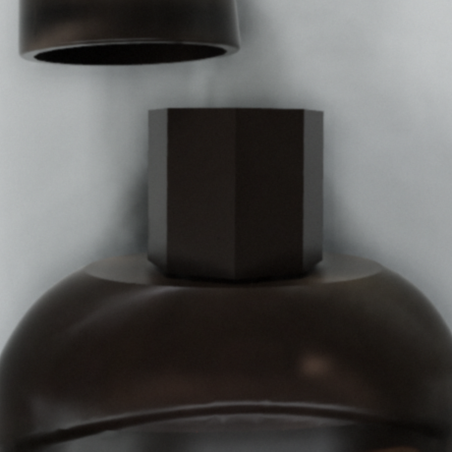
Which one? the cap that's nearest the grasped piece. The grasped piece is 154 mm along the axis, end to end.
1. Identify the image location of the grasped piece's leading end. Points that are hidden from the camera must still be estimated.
[236, 110]
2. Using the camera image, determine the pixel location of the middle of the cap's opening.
[132, 54]
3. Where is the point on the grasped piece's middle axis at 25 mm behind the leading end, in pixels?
[234, 276]
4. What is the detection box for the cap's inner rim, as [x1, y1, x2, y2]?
[33, 43, 225, 63]
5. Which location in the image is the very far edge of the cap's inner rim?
[139, 63]
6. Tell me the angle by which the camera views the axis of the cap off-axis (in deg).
84
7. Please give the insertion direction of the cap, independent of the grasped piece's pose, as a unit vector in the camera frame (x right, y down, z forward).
[-0.05, -1.00, -0.03]
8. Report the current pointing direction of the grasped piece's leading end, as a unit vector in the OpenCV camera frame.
[0.01, -1.00, -0.01]
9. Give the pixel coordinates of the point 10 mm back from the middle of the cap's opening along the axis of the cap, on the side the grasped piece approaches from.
[136, 123]
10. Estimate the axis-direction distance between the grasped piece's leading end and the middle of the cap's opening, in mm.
8.7
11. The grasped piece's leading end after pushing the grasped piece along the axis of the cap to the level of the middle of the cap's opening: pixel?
[233, 51]
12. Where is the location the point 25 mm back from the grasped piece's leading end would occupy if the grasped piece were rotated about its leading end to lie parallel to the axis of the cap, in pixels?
[244, 276]
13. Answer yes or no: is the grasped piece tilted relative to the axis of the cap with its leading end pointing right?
yes
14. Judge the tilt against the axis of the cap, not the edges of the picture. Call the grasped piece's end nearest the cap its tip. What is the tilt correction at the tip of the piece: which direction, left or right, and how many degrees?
Left, 3°
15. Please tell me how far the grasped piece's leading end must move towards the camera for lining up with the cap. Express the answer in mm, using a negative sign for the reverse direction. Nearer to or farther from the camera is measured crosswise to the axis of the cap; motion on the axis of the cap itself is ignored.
1.0
